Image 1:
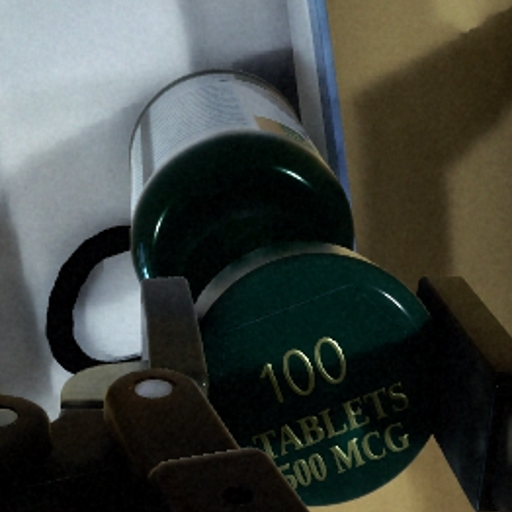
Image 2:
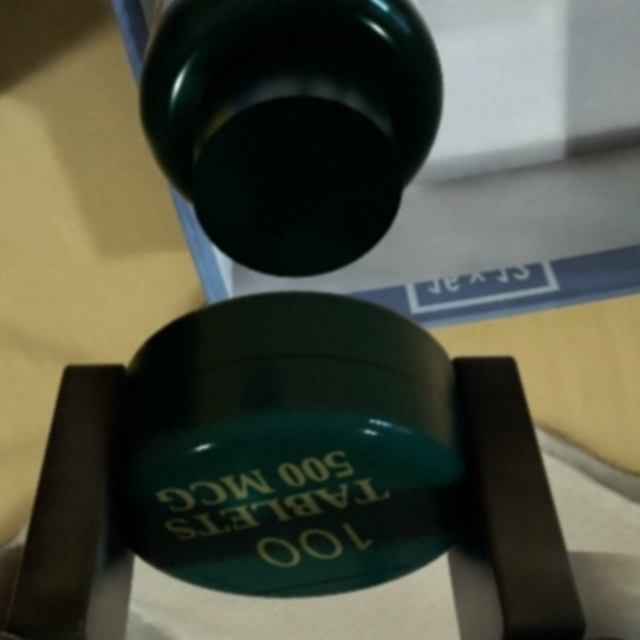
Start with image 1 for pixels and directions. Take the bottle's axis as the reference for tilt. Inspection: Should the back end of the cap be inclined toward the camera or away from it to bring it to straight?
The back end should be inclined 11.6° away from the camera.

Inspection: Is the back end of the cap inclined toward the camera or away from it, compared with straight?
The back end is inclined 11.6° toward the camera.

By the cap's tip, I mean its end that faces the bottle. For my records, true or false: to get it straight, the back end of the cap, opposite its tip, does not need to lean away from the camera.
False

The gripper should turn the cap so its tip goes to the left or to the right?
So the tip goes to the right.

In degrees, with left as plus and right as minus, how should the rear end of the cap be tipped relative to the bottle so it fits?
+3.9°

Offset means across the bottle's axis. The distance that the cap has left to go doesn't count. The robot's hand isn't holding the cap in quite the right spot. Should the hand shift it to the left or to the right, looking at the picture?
It should shift it to the left.

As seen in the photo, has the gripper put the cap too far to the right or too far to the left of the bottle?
It has put it too far to the right.

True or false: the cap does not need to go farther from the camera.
False

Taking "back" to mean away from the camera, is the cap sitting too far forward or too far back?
too far forward
